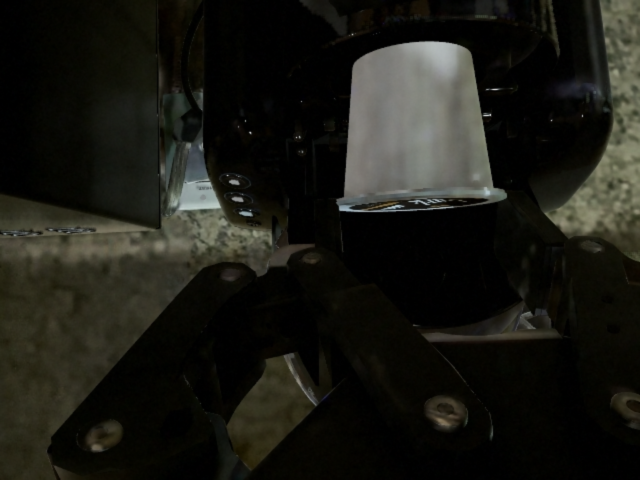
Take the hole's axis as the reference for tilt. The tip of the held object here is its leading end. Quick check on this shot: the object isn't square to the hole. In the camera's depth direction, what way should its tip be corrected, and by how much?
Away from the camera, 3.0°
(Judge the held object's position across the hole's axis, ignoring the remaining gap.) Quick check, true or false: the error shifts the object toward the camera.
True
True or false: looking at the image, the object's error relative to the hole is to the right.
False
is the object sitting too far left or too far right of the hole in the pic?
too far left
